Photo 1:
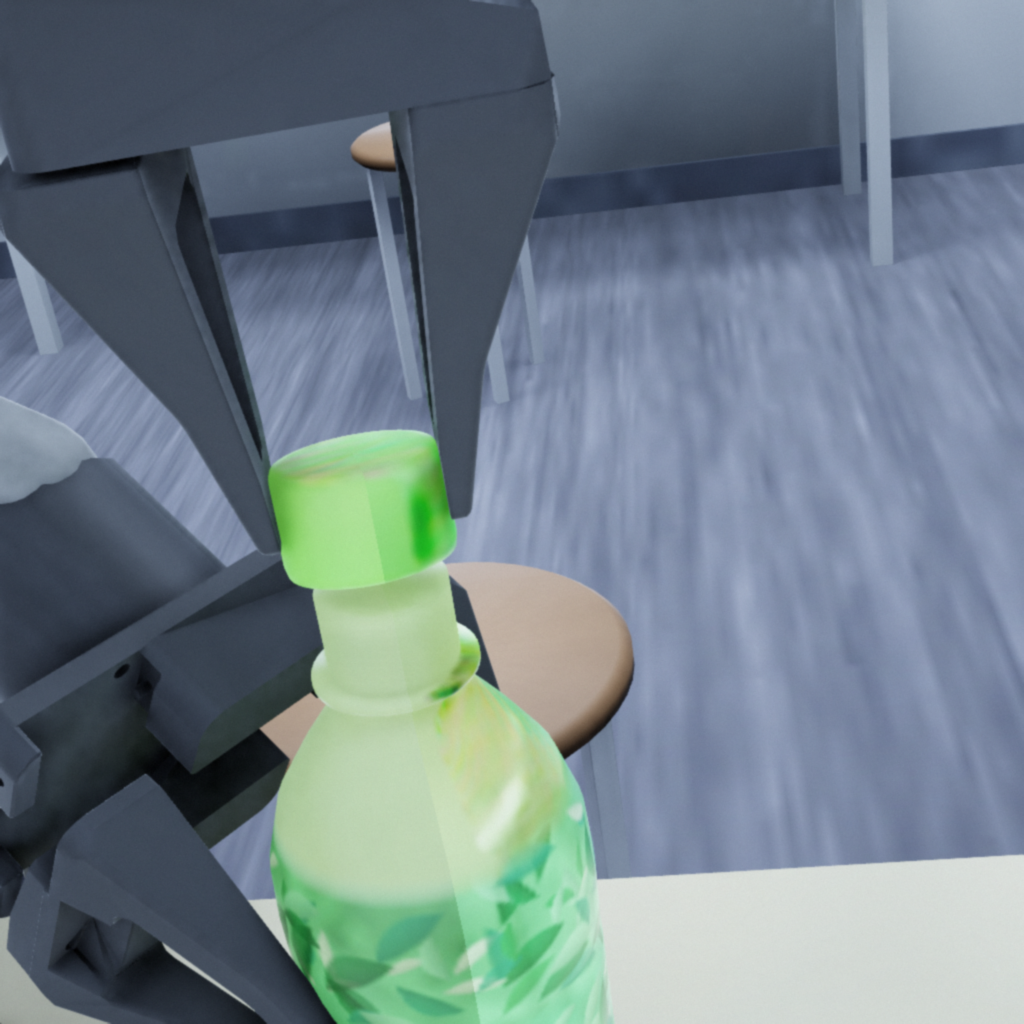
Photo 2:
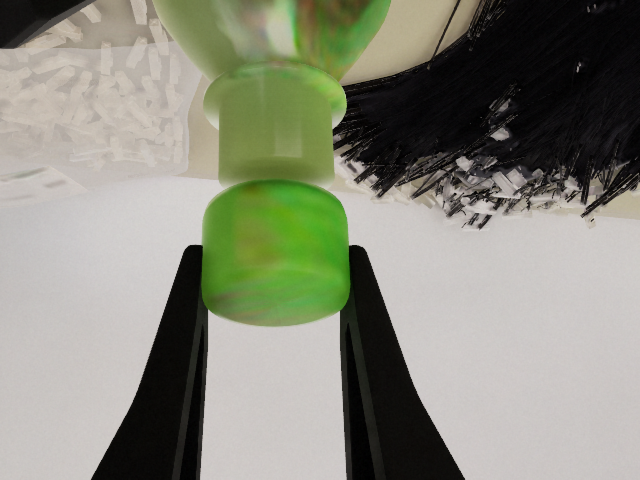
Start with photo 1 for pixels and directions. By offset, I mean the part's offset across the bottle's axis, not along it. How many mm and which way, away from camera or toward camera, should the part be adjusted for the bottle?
4 mm away from the camera.
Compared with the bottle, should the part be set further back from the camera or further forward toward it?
Further back
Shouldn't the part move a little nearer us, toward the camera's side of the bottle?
No
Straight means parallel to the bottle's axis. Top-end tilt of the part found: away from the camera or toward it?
The top end is tilted 9.8° away from the camera.
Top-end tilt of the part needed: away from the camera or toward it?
The top end needs tilting 9.8° toward the camera.
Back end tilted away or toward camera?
away
